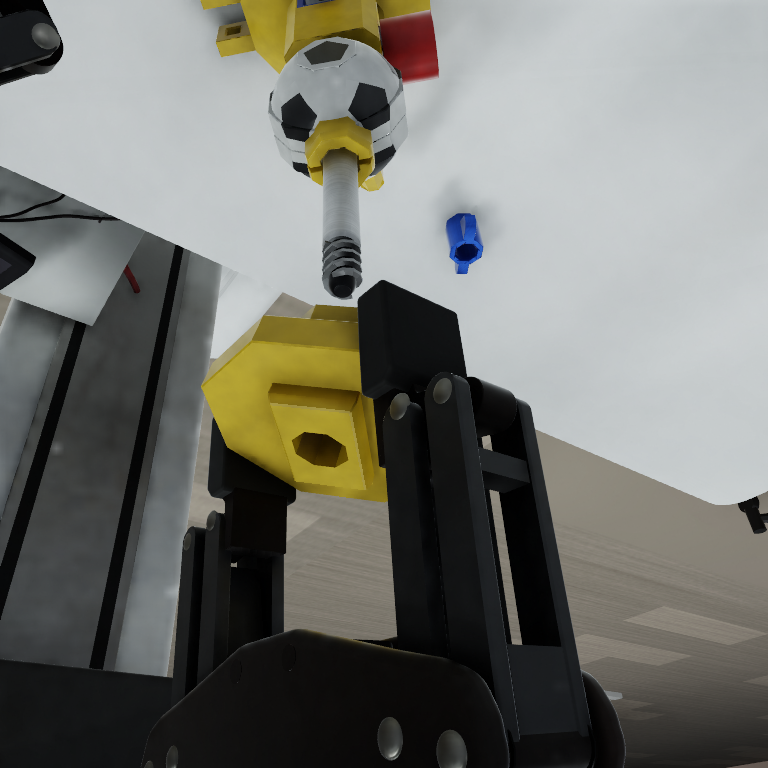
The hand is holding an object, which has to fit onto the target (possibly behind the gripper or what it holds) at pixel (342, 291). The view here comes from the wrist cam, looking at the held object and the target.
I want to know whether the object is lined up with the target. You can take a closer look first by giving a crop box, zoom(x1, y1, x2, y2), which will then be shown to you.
zoom(170, 170, 480, 480)
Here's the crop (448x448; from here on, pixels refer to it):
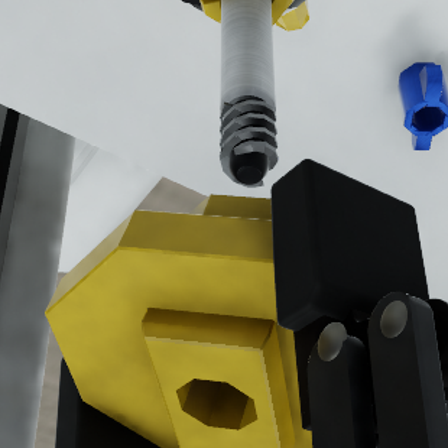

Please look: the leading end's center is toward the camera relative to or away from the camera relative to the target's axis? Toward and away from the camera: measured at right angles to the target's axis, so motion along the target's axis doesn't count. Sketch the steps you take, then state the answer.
Leading end at x=262, y=265, target at x=249, y=175
Gap along the axis ≈ 25.2 mm
Pushed straight on, it lands at x=259, y=149
Its miss has a component of 25.8 px toward the camera
Scale that way ≈ 4.26 px/mm
Offset = 25.8 / 4.26 = 6.1 mm
Final answer: Toward

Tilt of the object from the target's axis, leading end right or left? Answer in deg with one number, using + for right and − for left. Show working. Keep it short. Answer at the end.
Leading end at x=262, y=265
20 mm back along its center line: x=229, y=367
If it were straight, that would be at x=266, y=375
The difference has a component of 36.4 px left
At about 7.21 px/mm, that's 36.4 / 7.21 = 5.0 mm
Its tail end leans asin(5.0 / 20) = 14° that way, so its leading end points right
Final answer: 14

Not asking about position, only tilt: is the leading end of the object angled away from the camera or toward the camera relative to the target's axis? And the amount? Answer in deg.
Away, 4 degrees

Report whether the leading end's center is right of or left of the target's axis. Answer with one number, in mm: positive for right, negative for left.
1.9

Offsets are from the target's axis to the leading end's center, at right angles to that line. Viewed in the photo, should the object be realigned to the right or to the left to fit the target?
Left

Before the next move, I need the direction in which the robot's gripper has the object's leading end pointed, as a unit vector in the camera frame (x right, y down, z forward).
[0.20, -0.74, 0.64]
